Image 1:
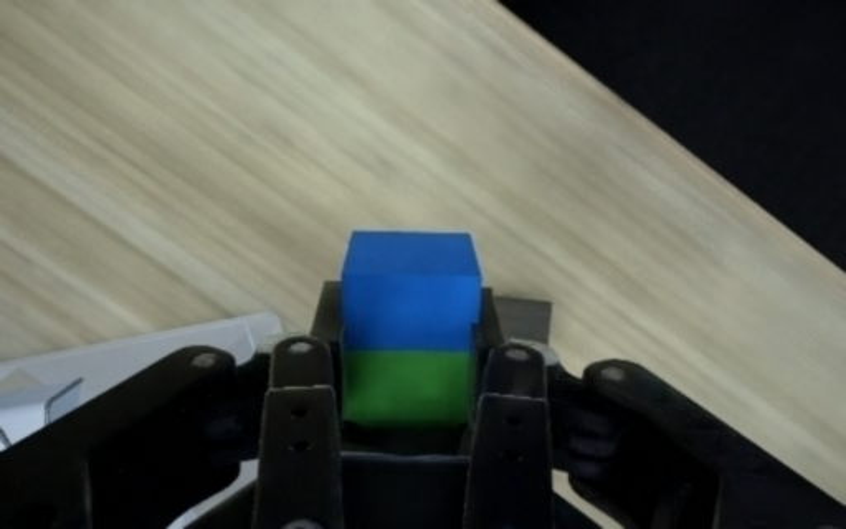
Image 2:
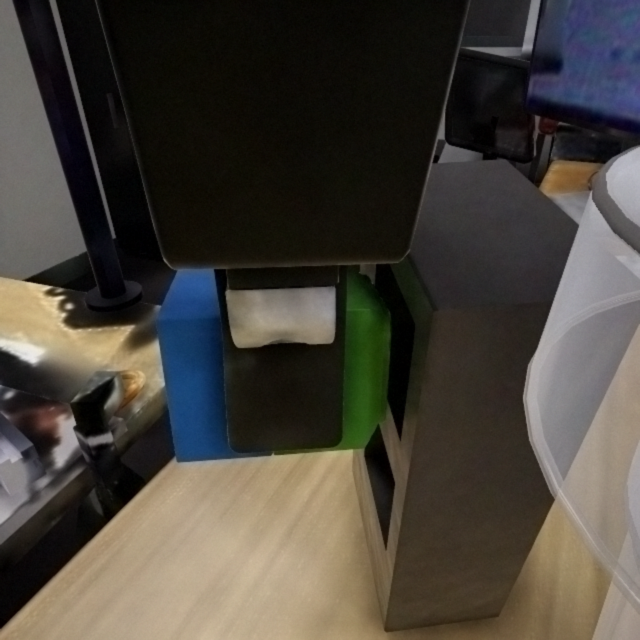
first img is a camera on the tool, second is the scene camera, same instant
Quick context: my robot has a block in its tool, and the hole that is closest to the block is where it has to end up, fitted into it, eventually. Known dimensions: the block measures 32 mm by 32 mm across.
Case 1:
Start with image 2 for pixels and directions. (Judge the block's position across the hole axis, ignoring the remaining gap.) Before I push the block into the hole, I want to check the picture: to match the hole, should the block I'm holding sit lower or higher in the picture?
higher
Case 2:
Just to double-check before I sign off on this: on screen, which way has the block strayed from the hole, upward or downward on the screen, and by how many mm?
Downward, 1 mm
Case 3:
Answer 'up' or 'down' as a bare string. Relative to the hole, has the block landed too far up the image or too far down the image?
down
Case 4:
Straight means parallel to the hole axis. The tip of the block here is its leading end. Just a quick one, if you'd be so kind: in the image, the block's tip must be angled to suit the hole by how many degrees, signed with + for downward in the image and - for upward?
-2.1°
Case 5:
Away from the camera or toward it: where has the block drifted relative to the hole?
Away from it
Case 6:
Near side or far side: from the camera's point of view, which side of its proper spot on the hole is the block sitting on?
Far side
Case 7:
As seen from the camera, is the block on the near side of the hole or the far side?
far
